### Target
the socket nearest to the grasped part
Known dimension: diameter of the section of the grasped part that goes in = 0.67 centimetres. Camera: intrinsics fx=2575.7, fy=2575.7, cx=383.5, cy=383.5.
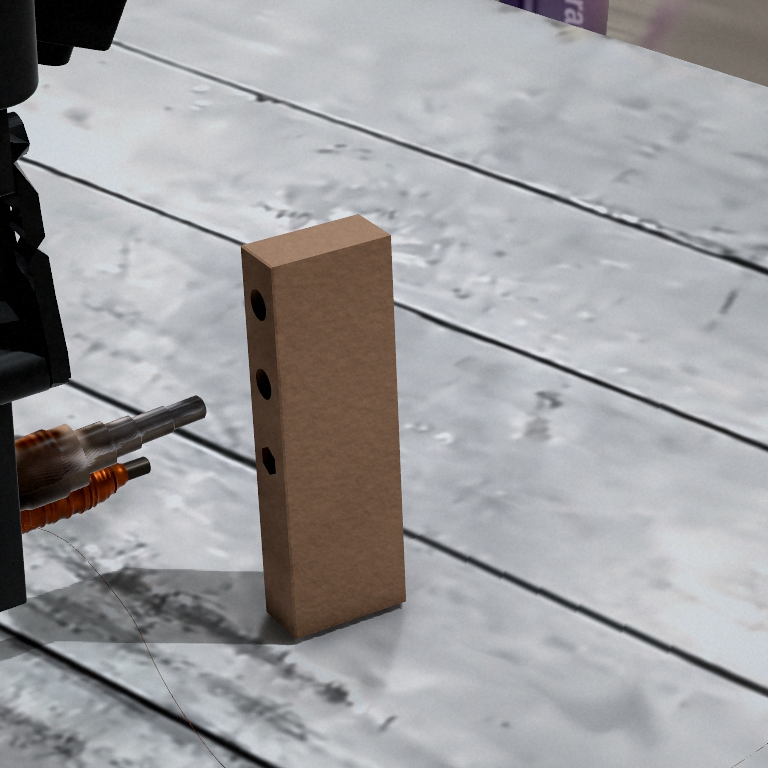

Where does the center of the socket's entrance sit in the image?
(263, 384)
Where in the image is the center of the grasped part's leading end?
(202, 405)
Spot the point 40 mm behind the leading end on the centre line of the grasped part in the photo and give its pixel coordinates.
(46, 466)
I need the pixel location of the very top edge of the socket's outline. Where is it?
(259, 368)
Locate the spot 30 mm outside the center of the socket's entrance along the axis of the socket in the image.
(148, 418)
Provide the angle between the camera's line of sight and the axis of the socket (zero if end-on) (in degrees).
66.9 degrees
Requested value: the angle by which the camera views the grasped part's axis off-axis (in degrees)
72.4 degrees
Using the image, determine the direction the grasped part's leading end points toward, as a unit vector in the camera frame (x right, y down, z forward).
[0.87, -0.34, 0.37]
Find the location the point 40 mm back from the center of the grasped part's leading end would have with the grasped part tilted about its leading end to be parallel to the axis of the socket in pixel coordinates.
(45, 452)
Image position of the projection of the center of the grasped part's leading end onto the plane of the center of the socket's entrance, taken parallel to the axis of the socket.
(256, 389)
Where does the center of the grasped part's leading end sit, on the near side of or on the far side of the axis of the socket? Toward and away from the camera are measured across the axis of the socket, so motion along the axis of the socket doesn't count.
far side
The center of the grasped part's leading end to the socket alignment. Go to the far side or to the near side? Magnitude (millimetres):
near side, 4.8 mm
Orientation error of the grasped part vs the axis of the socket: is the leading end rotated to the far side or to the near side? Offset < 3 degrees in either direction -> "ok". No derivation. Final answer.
near side
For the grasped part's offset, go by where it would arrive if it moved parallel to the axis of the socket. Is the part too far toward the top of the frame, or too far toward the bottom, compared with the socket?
Too far toward the bottom
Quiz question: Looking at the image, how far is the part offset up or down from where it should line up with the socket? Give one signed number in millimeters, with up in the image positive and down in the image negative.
-0.8 mm
